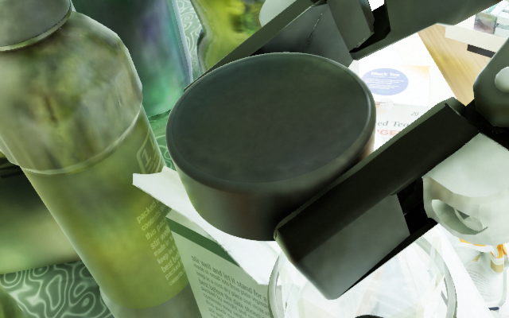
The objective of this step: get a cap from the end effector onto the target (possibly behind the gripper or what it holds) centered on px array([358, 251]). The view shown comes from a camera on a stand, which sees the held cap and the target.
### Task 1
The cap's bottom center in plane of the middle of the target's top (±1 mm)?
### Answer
no
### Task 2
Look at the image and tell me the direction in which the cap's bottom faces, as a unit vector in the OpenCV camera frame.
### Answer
[0.15, 0.69, 0.70]
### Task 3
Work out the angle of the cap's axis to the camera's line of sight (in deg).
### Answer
44°
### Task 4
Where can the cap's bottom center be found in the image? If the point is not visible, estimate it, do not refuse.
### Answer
(277, 167)
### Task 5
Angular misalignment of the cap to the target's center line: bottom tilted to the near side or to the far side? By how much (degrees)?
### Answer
0°
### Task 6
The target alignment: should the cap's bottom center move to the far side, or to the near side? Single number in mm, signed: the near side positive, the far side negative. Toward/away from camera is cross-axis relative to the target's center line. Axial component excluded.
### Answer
13
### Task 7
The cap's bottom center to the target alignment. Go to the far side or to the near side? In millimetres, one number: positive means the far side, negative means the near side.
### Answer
-13
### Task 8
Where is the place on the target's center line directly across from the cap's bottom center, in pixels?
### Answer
(358, 210)
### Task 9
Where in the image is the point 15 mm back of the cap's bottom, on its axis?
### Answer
(267, 112)
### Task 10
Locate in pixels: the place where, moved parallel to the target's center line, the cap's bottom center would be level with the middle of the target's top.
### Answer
(284, 208)
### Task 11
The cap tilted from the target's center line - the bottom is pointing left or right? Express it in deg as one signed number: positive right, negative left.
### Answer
1
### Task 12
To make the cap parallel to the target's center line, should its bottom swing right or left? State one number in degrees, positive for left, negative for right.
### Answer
1
